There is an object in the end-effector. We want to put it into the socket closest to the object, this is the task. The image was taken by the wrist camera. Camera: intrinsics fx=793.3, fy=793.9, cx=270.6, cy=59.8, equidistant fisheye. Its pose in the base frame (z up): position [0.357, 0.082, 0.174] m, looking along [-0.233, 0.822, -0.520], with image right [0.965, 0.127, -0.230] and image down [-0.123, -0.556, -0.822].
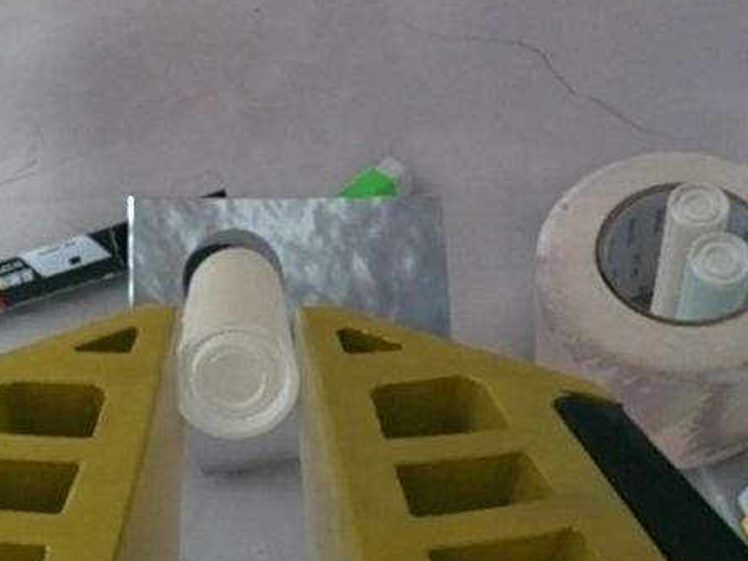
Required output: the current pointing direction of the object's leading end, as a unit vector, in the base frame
[-0.27, 0.80, -0.54]
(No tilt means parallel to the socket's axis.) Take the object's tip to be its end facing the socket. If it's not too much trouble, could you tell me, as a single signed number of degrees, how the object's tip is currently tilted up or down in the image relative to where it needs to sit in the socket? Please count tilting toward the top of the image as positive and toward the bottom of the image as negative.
+18°
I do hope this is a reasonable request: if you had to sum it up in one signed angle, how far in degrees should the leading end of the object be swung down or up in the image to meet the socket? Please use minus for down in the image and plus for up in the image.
-18°
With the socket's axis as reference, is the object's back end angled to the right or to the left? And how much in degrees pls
left, 7°
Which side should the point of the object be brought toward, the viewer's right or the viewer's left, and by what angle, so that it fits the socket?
The viewer's left, 7°
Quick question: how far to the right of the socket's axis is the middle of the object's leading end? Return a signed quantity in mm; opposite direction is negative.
0.0
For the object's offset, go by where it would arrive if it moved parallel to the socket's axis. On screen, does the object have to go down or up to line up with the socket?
Up
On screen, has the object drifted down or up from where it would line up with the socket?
Down
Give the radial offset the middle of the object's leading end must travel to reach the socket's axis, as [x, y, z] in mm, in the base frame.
[0.1, 1.9, 1.4]
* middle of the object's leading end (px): (236, 292)
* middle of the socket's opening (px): (234, 279)
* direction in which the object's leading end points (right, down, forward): [-0.04, 0.03, 1.00]
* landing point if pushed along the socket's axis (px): (234, 293)
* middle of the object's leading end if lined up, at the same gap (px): (236, 278)
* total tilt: 19°
